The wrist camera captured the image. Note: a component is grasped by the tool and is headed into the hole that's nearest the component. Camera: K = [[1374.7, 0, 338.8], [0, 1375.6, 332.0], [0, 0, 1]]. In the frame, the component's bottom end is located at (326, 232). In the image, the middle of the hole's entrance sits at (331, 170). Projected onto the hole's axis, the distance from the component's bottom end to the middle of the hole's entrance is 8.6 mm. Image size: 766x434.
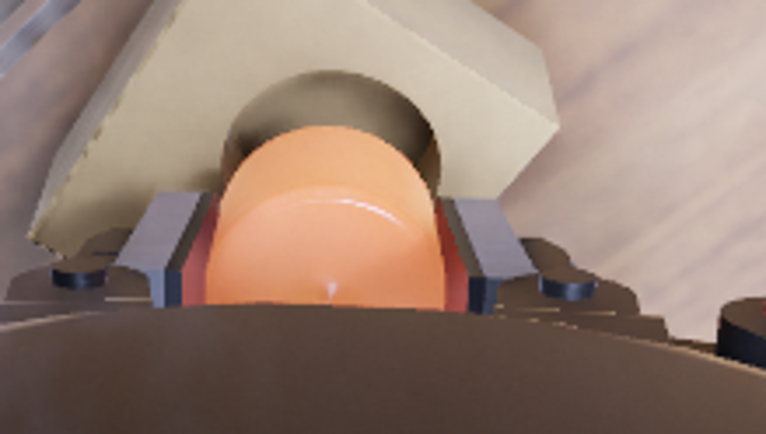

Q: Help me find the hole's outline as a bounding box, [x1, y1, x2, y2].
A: [221, 70, 440, 260]
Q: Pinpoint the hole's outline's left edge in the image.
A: (221, 166)
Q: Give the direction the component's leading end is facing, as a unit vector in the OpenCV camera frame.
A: [0.00, -0.39, 0.92]
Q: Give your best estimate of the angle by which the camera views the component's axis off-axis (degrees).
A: 19
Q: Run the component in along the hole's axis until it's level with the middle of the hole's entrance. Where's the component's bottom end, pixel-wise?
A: (328, 195)
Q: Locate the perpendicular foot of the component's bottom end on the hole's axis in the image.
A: (330, 206)
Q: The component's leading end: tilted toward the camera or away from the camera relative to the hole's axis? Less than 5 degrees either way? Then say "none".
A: Away
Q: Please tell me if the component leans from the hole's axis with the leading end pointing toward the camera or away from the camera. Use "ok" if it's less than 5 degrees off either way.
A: Away
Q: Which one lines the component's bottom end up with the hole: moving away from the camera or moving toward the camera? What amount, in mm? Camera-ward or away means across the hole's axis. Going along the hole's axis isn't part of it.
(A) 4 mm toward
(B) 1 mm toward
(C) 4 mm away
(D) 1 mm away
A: A
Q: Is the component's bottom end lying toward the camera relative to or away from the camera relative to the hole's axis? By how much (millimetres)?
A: 4 mm away
